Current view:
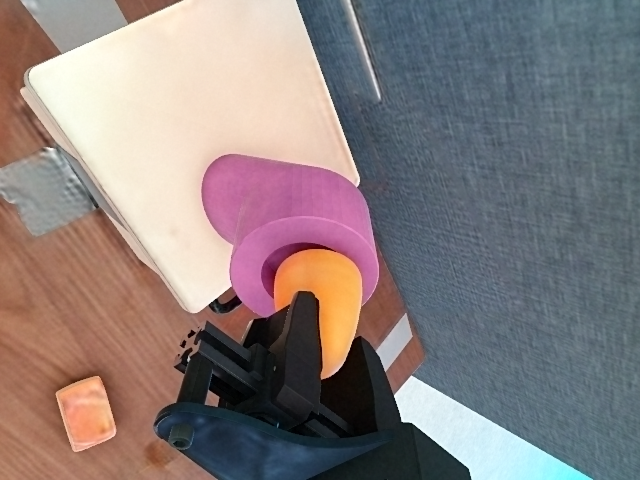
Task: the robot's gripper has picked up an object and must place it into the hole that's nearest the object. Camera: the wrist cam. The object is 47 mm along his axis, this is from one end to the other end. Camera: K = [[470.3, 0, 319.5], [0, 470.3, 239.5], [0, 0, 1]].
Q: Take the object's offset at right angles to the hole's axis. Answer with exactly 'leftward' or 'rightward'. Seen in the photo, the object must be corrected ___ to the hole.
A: leftward
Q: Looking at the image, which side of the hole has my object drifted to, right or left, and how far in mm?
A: Right, 5 mm
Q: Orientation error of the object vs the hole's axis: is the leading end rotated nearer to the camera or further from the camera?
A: Further
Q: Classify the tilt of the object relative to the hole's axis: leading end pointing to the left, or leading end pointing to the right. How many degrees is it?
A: 1° right
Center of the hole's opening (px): x=304, y=277
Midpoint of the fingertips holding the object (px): x=318, y=328
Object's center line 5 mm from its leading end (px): x=317, y=291
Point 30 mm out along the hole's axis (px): x=304, y=333
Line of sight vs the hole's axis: 43°
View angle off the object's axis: 41°
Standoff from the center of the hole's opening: 3 mm
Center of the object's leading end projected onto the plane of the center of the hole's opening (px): x=317, y=277
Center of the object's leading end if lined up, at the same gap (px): x=304, y=283
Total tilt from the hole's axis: 3°
